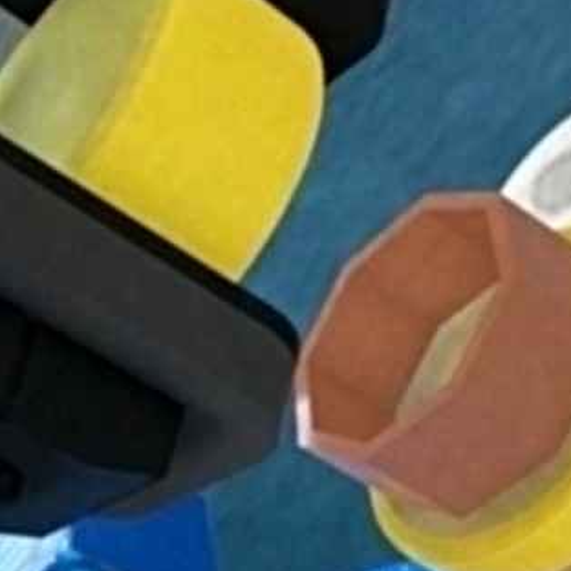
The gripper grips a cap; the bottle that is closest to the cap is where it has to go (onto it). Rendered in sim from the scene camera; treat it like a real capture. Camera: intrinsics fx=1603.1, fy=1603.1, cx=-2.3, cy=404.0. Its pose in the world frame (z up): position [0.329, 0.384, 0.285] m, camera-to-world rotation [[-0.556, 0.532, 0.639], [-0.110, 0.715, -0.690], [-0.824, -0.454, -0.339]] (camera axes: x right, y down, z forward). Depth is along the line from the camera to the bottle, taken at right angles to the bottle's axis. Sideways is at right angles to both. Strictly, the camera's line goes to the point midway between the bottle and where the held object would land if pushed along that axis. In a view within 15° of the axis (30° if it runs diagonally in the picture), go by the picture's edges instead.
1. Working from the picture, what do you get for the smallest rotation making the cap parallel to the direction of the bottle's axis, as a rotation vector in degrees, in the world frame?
[-1, 2, 0]
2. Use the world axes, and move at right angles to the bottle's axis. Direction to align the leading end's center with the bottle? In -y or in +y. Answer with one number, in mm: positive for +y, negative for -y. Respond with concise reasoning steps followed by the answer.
Move down in the image ≈ -1.5 mm, along [0.84, 0.54, 0.00]
Move away from the camera ≈ 2.2 mm, along [0.54, -0.84, 0.00]
y: -1.5 × 0.54 + 2.2 × -0.84 = -2.7 mm
So: -2.7
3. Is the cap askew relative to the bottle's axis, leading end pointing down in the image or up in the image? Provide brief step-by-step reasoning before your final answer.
Leading end at (186, 214)
10 mm back along its center line: (74, 138)
If it were straight, that would be at (72, 142)
The difference has a component of 4.8 px up in the image
At about 14.8 px/mm, that's 4.8 / 14.8 = 0.3 mm
Its back end leans asin(0.3 / 10) = 2° that way, so its leading end points down in the image
So: down
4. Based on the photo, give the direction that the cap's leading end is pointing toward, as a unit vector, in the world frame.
[0.03, 0.02, -1.00]
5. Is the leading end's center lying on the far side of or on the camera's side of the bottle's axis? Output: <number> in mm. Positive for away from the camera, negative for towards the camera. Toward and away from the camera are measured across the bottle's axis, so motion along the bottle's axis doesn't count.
-2.2
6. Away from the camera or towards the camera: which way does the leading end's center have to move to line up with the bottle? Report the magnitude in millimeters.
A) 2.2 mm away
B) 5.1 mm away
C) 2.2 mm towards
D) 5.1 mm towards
A
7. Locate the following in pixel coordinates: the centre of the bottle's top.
(396, 321)
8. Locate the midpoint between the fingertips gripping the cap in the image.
(192, 188)
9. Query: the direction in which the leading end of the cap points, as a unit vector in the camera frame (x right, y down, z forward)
[0.81, 0.48, 0.34]
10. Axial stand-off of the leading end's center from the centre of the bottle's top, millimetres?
20.1 mm
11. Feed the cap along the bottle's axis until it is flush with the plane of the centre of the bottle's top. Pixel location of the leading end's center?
(397, 347)
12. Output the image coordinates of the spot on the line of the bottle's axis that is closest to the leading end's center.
(188, 190)
